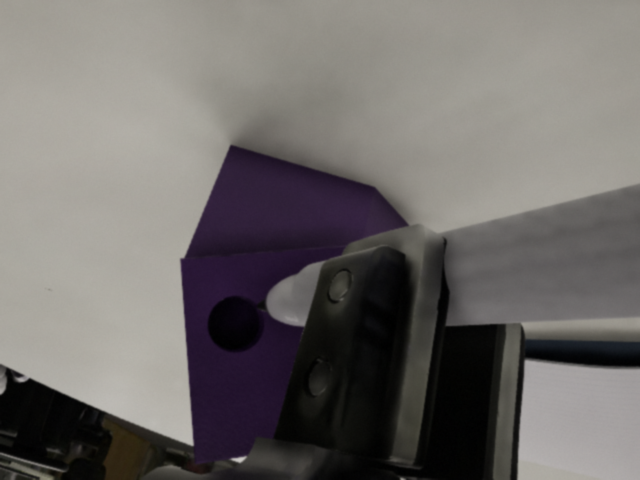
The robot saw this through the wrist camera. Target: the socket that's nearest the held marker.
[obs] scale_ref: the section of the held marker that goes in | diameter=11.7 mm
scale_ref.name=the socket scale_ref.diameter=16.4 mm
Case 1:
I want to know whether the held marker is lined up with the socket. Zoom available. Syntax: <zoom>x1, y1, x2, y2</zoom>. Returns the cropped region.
<zoom>180, 220, 330, 370</zoom>
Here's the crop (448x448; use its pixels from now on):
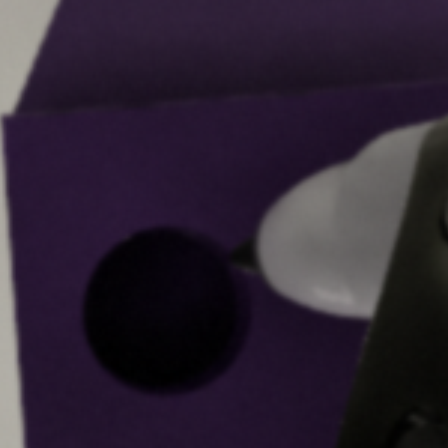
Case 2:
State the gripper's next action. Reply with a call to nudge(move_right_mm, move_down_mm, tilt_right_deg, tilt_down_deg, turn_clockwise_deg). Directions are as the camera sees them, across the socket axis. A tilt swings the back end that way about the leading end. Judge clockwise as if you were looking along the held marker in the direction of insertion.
nudge(-6.0, 5.1, -24, 3, 0)
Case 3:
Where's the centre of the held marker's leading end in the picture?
[244, 255]
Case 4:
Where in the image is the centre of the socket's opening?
[168, 310]
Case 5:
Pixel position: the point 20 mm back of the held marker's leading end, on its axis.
[366, 238]
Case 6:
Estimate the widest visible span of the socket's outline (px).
171 px
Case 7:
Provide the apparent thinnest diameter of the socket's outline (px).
166 px
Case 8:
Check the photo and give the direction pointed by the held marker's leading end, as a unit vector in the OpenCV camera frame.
[-0.58, 0.16, 0.80]
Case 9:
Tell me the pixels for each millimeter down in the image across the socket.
10.3
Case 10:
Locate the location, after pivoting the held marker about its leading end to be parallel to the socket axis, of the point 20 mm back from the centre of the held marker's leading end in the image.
[271, 251]
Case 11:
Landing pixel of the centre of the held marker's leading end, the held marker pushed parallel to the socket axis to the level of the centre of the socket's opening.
[230, 258]
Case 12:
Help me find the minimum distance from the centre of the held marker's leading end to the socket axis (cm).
0.79 cm
